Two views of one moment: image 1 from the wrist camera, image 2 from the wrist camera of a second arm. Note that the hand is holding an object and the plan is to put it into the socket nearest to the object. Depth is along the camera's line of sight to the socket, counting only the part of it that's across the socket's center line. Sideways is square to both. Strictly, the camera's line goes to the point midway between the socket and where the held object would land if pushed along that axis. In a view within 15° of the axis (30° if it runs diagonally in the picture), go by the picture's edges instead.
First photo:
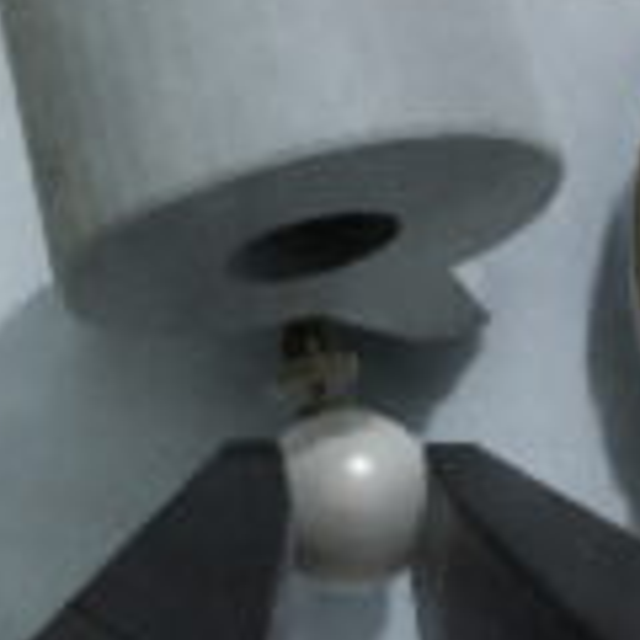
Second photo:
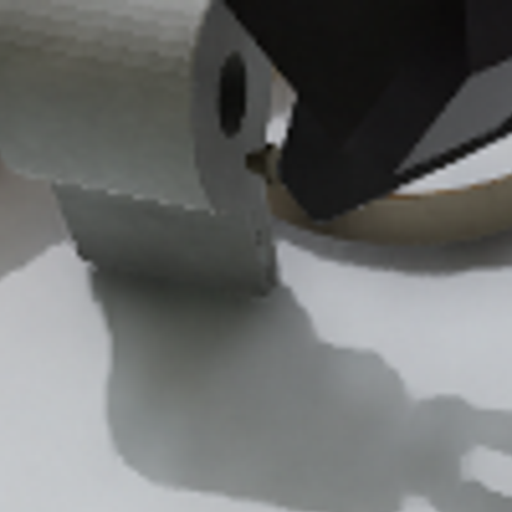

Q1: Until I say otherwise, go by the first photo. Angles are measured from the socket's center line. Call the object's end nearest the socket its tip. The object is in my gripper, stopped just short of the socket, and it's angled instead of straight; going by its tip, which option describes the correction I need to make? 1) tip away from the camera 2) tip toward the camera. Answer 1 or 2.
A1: 2
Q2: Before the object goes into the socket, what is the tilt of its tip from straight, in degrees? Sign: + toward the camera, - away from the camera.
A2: -4°
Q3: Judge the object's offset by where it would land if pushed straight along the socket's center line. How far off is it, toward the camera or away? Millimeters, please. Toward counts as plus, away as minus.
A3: -9.4 mm
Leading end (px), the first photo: [299, 322]
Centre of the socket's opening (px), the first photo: [311, 248]
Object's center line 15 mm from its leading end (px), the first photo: [351, 512]
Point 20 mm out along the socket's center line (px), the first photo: [382, 530]
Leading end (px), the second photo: [246, 161]
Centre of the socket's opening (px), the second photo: [232, 95]
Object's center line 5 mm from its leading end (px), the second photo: [275, 164]
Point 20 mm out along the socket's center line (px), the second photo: [349, 117]
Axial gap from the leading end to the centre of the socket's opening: 2.3 mm
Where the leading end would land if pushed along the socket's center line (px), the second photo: [233, 159]
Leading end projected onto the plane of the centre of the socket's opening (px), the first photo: [291, 293]
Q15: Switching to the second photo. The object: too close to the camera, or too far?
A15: Too far
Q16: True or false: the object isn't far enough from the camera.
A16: False
